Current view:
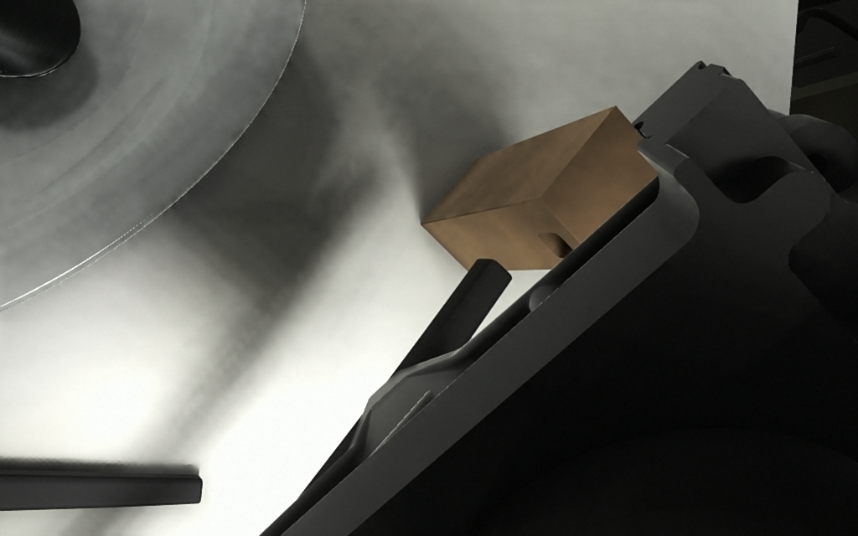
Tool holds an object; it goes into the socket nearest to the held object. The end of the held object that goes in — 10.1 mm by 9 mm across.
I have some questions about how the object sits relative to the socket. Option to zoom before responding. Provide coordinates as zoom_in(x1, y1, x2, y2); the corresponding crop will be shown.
zoom_in(360, 140, 630, 410)
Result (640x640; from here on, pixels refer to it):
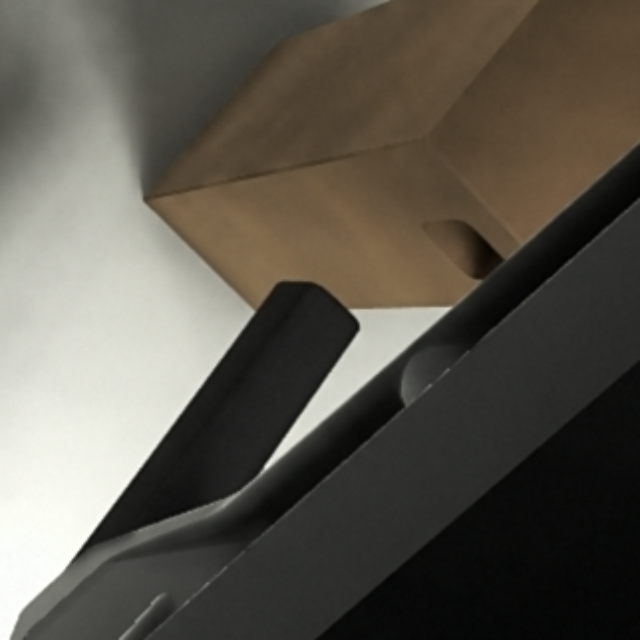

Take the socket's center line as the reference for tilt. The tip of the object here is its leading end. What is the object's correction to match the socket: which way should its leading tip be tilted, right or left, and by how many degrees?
Right, 3 degrees

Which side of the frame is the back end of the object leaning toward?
Right

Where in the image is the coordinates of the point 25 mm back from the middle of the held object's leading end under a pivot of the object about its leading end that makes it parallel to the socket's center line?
[188, 464]

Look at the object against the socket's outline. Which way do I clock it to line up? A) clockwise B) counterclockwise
B

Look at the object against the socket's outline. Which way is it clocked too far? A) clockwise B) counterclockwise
A

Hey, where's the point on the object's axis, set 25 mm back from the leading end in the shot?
[198, 472]

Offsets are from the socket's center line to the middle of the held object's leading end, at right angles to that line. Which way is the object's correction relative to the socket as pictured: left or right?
Right

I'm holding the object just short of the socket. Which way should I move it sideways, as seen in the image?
Right.

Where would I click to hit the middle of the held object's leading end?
[321, 301]

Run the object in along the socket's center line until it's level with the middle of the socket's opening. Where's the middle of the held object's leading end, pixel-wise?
[401, 204]

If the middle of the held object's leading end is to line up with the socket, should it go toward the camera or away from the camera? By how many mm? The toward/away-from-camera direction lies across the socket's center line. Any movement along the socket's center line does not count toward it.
Toward, 1.5 mm

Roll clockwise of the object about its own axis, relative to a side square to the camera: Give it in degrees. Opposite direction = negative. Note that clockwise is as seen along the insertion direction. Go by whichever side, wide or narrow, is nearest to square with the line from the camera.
26

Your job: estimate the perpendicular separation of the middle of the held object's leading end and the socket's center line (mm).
9.6 mm
